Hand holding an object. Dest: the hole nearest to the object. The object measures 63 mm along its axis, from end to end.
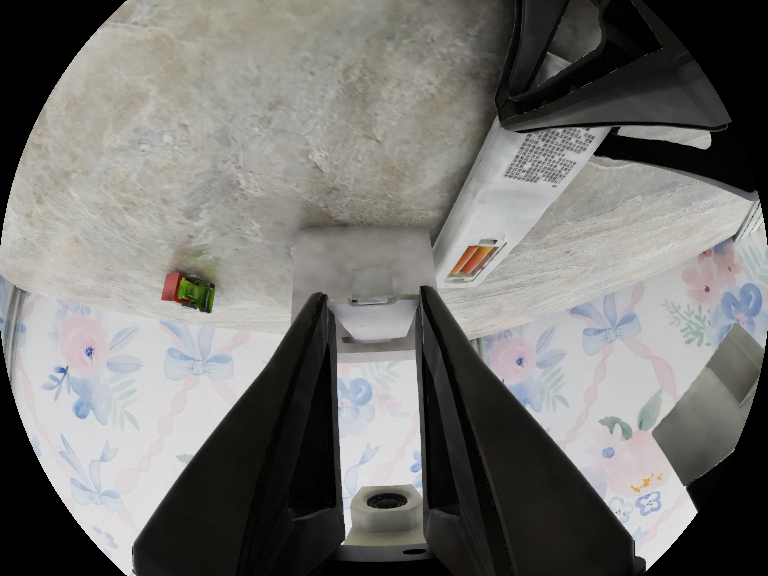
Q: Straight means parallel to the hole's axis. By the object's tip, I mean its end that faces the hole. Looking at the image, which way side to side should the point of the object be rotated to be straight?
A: Left
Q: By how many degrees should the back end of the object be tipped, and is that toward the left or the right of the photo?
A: 5.7°, toward the right.
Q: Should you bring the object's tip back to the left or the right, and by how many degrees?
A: The left, 5.7°
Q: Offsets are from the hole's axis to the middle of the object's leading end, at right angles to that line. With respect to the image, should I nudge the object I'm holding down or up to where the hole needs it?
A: up
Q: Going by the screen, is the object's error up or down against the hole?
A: The error is down on the screen.
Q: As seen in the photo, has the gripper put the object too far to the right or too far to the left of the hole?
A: It has put it too far to the right.
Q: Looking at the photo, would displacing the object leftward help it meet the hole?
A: Yes
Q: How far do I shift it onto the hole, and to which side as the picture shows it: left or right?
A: 6.4 mm to the left
